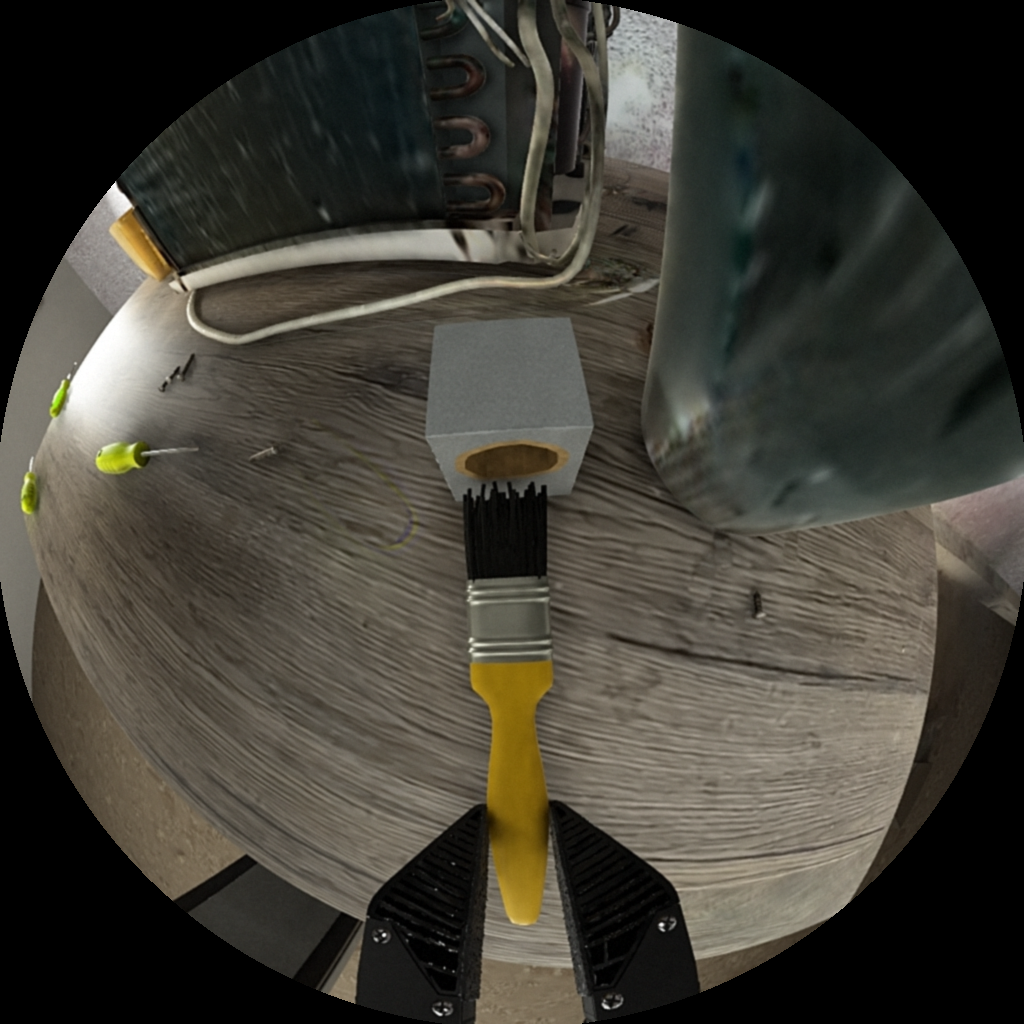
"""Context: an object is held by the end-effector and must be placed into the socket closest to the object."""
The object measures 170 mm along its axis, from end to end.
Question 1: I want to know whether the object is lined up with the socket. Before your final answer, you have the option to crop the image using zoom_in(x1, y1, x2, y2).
zoom_in(300, 410, 720, 830)
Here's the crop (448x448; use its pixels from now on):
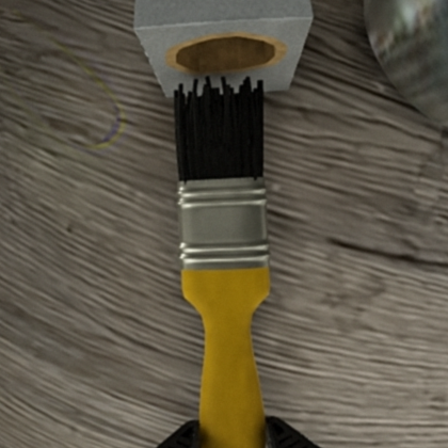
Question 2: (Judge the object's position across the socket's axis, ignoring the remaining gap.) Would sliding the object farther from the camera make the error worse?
Yes
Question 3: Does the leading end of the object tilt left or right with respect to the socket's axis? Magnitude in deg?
right, 0.9°
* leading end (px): [217, 83]
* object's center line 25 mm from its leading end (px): [220, 161]
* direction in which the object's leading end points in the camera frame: [-0.04, -0.95, 0.31]
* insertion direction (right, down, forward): [-0.06, -0.95, 0.32]
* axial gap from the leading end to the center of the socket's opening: 6.3 mm
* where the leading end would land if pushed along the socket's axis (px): [216, 66]
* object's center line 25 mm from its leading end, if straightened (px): [221, 161]
